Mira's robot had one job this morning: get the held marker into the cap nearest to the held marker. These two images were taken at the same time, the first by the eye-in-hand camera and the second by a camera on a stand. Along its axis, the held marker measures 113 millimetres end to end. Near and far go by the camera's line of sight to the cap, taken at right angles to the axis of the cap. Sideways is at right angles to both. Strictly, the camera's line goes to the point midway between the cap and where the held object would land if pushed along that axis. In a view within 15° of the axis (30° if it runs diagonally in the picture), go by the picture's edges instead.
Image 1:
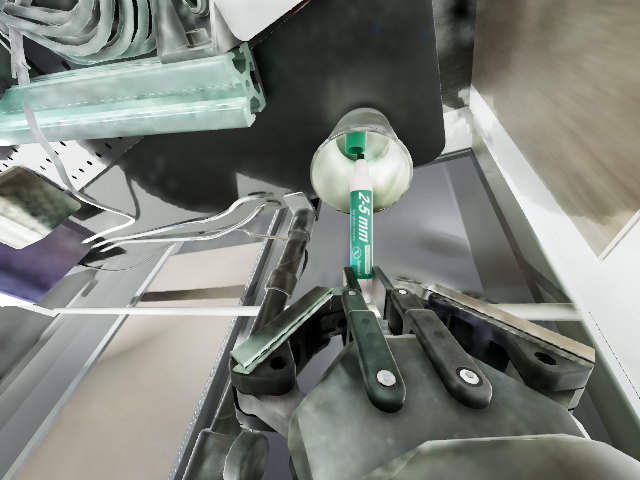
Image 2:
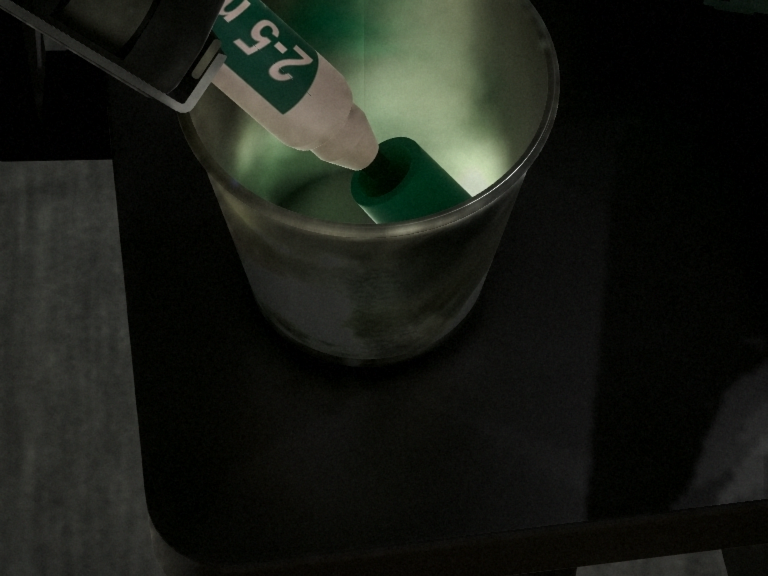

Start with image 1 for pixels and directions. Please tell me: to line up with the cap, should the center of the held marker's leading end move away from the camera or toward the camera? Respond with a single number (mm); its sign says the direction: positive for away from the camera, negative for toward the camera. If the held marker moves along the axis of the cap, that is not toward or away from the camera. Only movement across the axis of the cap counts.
+4

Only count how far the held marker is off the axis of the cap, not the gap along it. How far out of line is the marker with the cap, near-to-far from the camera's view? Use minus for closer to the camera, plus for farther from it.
-4 mm

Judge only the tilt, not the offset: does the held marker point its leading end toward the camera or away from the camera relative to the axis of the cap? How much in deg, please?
4° toward

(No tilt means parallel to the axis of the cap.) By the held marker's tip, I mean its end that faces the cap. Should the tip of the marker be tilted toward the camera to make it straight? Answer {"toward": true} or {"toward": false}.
{"toward": false}

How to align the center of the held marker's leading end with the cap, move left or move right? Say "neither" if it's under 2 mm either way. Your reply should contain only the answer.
left
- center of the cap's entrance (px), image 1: (355, 150)
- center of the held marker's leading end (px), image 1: (360, 152)
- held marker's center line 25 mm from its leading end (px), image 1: (360, 184)
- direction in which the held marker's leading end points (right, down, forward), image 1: [0.00, -1.00, 0.02]
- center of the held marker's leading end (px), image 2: (385, 171)
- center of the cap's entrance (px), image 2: (384, 170)
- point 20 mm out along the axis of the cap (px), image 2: (325, 110)
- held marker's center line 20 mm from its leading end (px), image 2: (319, 112)
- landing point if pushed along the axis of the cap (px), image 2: (396, 183)
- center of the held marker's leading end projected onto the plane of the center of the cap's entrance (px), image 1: (360, 147)

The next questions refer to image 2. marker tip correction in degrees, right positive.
-3

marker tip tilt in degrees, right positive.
3
